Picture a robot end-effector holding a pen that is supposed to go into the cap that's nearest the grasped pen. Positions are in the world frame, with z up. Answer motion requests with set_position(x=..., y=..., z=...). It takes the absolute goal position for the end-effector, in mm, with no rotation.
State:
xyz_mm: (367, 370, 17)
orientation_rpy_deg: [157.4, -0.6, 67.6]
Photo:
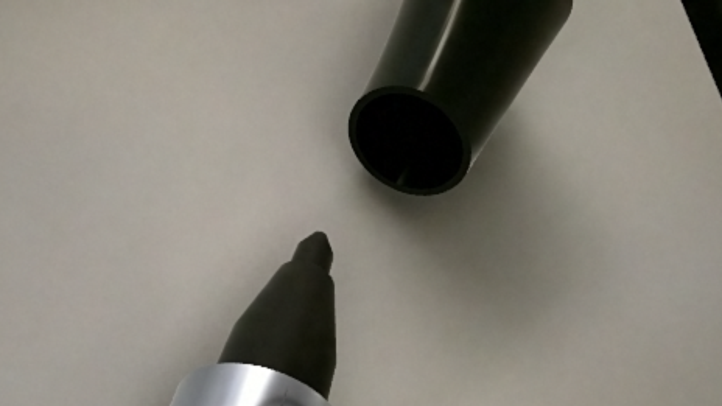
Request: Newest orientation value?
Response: [157.4, -0.6, 67.6]

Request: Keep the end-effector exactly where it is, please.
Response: set_position(x=367, y=370, z=17)
